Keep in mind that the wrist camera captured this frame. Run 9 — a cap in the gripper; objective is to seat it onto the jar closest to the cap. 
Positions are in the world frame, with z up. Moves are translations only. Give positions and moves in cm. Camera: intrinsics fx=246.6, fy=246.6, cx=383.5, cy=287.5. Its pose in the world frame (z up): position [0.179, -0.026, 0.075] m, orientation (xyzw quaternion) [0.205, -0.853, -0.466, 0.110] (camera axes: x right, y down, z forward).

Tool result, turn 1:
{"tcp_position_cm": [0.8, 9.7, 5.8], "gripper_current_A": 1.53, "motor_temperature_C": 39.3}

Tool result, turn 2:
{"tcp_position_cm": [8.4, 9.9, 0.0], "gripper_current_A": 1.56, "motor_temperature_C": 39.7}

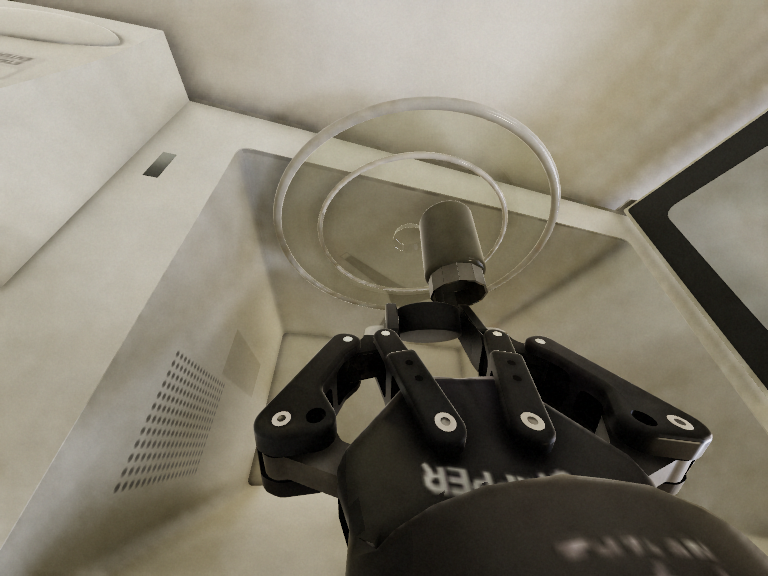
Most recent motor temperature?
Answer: 39.7 C
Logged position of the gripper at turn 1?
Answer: [0.8, 9.7, 5.8]
